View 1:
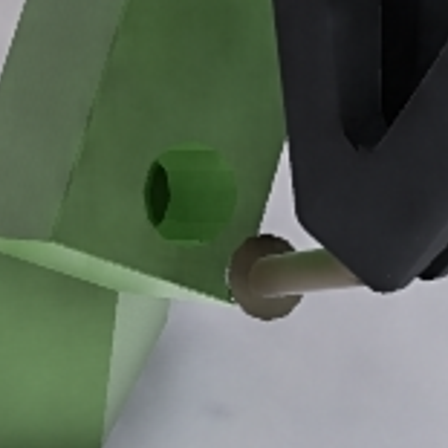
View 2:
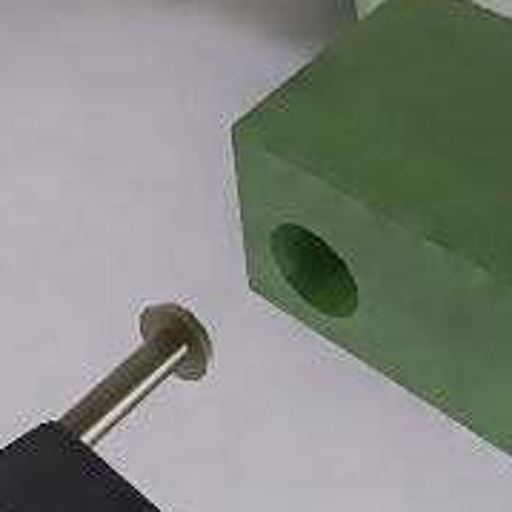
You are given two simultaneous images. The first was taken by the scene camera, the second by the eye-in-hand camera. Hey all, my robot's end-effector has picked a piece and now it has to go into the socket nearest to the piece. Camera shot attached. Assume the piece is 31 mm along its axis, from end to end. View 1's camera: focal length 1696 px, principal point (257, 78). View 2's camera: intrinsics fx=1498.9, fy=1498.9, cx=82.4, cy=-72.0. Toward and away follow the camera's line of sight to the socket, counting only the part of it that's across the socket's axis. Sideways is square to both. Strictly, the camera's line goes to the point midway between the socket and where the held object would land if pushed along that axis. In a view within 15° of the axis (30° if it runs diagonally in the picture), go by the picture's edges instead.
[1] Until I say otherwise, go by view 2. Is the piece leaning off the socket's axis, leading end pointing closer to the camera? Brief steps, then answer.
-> If it were straight, the piece would be seen about 65° from end-on
It's seen about 57° from end-on
Its tail end leans 65 - 57 = 8° closer to the camera, so its leading end points farther from the camera
So: no
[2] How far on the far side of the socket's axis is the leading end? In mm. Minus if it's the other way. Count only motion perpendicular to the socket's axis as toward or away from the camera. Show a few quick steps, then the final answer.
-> View 2: leading end at (188, 329), socket at (313, 271)
View 1: leading end at (256, 278), socket at (191, 194)
Let g be the gap along the axis, d the offset away from view 2's camera, and s the offset downward in view 2
s ≈ -4.7 mm
In view 2 it looks 15.6 mm out along the axis: 0.87 g + 0.5 d + 0.01 s = 15.6
In view 1 it looks 9.9 mm across the axis (down is positive): 0.77 d - 0.64 s = 9.9
Solving: g = 12.8 mm, d = 9.0 mm
So: 9.0
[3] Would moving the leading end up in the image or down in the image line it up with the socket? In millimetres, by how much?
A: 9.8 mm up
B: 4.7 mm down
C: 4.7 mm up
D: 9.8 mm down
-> B
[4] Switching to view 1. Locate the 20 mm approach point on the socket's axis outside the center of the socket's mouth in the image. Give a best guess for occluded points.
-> (272, 195)
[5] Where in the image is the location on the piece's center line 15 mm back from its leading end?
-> (315, 270)
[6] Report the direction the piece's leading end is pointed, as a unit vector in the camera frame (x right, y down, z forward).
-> [-0.44, 0.16, 0.88]
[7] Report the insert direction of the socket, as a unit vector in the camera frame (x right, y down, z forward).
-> [-0.50, 0.05, 0.86]
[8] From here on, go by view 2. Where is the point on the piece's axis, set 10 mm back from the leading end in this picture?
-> (133, 380)
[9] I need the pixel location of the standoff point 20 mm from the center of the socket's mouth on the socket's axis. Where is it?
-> (197, 378)
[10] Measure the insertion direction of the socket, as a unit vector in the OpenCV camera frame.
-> [0.72, -0.47, 0.51]
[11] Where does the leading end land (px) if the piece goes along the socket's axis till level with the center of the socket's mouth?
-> (259, 265)
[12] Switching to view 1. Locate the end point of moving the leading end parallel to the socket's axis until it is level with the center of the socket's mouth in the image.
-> (205, 273)
